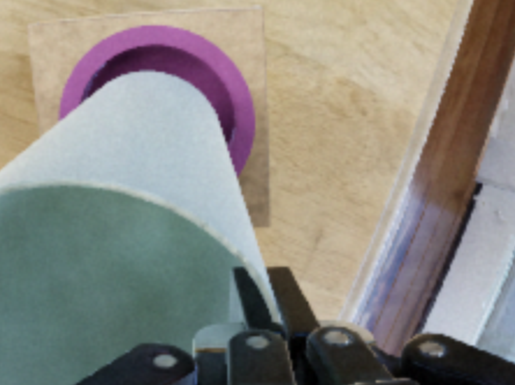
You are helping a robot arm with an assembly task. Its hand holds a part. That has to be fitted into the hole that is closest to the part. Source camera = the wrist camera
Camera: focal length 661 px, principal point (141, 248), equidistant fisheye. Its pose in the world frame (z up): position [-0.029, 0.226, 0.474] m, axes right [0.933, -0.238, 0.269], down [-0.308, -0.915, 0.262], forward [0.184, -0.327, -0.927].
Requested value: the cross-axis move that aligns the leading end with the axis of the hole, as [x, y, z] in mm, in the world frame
[1.7, 3.3, 0.8]
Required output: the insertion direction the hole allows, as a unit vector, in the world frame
[0.39, 0.02, -0.92]
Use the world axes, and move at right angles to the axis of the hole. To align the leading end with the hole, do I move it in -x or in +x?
+x
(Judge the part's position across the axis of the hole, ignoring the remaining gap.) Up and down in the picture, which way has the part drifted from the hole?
Down
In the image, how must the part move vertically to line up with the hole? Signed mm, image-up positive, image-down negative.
+3.6 mm
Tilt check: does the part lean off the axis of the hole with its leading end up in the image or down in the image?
up
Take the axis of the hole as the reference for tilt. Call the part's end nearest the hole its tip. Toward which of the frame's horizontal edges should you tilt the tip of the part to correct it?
Toward the bottom edge
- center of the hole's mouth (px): (155, 123)
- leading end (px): (150, 137)
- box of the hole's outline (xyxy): [78, 45, 235, 199]
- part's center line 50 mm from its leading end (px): (133, 196)
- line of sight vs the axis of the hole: 13°
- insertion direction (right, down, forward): [0.12, -0.38, 0.92]
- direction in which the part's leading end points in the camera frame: [0.13, -0.53, 0.84]
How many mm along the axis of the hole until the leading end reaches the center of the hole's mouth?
Unclear from nearly end-on: roughly 0 to 23 mm. A look from the side would help.
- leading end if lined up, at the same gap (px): (153, 129)
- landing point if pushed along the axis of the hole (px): (153, 132)
